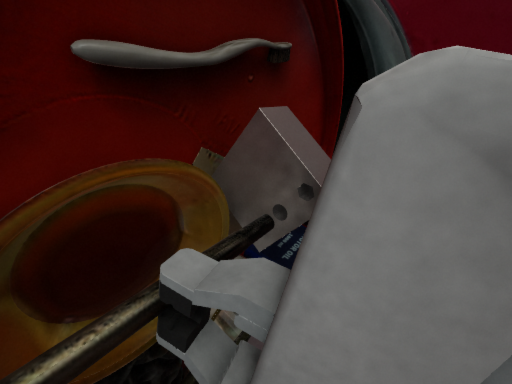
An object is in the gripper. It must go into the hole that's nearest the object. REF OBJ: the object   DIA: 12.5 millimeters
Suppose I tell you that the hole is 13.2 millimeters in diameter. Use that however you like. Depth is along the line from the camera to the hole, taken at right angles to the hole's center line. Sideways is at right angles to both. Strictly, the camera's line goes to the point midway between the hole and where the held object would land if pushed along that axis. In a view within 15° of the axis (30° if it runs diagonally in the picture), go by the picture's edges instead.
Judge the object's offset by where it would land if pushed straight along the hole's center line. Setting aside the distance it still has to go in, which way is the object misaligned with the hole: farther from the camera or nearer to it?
Nearer

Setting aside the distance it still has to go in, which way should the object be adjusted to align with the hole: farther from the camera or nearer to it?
Farther

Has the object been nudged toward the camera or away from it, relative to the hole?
Toward it
